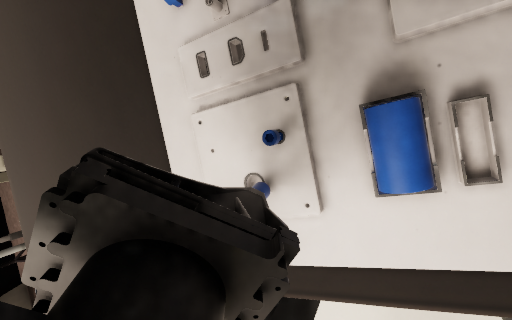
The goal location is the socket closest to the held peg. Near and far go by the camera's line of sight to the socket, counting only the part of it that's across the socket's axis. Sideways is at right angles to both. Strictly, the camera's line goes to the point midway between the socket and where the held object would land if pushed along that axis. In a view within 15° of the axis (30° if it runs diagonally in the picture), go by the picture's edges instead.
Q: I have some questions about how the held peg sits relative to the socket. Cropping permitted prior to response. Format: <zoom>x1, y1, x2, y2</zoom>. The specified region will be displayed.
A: <zoom>230, 140, 330, 240</zoom>
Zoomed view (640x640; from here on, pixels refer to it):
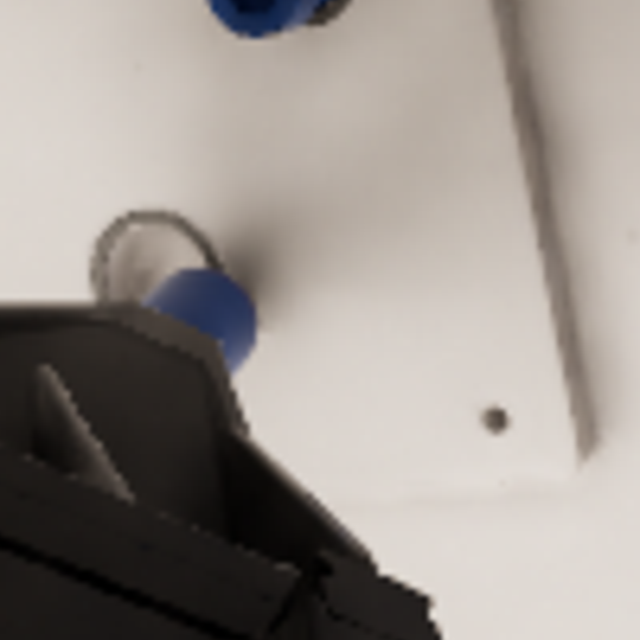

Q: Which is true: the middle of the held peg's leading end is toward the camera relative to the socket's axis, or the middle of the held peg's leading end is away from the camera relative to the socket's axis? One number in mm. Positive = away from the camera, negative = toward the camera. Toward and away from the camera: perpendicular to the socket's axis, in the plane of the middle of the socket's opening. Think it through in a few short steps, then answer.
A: Leading end at x=203, y=321, socket at x=156, y=282
Gap along the axis ≈ 5.8 mm
Pushed straight in, it lands at x=221, y=311
Its miss has a component of 43.8 px toward the camera
Scale that way ≈ 6.24 px/mm
Offset = 43.8 / 6.24 = 7.0 mm
So: -7.0

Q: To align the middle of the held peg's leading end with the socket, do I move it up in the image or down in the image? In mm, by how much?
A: up, 7.9 mm
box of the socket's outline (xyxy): [102, 223, 211, 340]
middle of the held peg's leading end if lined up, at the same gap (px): x=137, y=291
